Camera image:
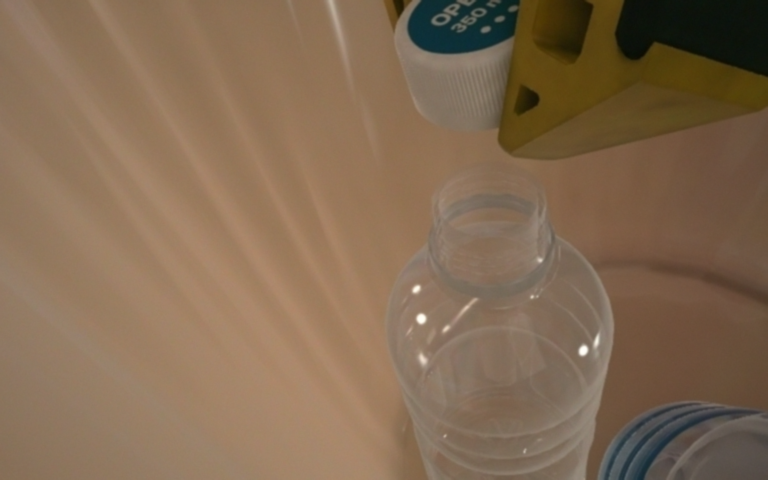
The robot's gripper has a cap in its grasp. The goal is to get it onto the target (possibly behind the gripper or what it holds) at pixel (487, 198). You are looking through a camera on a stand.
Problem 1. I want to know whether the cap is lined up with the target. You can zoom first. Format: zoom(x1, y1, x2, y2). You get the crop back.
zoom(220, 0, 630, 410)
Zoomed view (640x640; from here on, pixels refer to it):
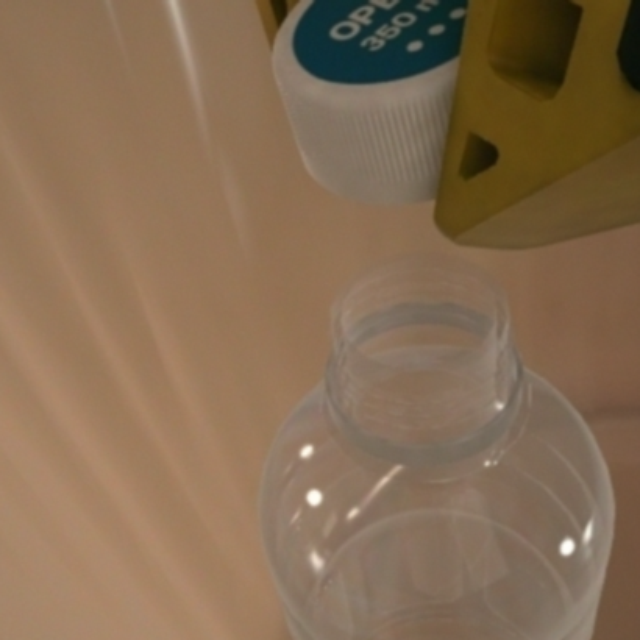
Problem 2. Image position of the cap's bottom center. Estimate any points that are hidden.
(420, 118)
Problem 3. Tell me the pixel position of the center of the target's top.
(418, 310)
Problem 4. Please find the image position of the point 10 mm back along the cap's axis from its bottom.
(404, 49)
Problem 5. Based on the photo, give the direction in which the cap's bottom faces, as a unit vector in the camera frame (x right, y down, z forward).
[0.31, 0.60, 0.74]
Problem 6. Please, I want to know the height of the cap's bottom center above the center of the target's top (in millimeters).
31
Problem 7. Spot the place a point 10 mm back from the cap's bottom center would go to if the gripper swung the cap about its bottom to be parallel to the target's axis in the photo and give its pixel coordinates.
(417, 45)
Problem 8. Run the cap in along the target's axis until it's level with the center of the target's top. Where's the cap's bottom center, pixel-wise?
(430, 296)
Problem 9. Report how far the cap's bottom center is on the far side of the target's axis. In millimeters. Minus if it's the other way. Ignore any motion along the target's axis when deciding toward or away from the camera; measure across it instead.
3
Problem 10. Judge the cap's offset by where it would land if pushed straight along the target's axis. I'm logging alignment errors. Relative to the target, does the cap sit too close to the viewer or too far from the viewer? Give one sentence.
It sits too far from the viewer.
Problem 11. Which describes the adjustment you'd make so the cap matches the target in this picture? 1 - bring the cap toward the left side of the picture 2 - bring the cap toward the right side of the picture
1
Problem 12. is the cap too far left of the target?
no
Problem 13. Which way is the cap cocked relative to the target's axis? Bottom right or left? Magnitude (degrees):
8° right
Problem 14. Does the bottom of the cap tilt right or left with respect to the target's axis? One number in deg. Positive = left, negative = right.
-8
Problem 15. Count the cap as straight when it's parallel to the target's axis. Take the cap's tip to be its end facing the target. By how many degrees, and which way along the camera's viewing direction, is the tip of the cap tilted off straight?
3° away from the camera
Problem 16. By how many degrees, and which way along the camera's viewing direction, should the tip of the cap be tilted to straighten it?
3° toward the camera
